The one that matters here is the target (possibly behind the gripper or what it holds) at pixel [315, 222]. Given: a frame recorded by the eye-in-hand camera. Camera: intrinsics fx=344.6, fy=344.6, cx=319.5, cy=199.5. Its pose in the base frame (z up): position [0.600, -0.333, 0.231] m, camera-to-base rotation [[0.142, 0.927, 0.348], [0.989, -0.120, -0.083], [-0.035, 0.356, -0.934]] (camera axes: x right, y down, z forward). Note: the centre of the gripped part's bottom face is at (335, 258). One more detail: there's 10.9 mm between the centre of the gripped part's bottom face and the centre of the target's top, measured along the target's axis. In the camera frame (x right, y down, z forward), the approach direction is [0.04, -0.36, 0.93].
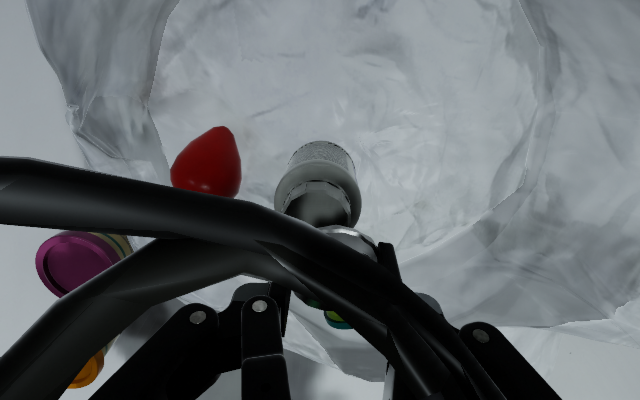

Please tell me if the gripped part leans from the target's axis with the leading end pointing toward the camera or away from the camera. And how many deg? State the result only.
16° toward
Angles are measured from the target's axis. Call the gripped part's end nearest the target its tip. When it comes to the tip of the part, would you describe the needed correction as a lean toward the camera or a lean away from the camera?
Away
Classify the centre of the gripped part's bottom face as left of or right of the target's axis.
Right
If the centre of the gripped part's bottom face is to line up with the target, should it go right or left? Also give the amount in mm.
9.8 mm left
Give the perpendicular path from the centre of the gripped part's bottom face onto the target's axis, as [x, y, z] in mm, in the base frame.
[-13.7, -7.5, 0.0]
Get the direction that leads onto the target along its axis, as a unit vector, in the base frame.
[0.00, 0.00, -1.00]
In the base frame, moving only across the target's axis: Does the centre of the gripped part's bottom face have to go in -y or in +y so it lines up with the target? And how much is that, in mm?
7.5 mm -y
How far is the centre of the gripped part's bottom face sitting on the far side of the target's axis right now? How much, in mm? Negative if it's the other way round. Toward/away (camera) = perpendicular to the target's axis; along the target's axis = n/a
+12.2
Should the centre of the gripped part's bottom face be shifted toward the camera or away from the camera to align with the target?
Toward
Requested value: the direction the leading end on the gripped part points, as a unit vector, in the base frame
[-0.27, 0.06, -0.96]
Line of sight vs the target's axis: 25°
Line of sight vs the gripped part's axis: 46°
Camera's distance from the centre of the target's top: 16.2 cm
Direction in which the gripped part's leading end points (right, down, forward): [0.06, -0.60, 0.80]
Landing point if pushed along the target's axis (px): (335, 246)
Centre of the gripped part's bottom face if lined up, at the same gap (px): (314, 233)
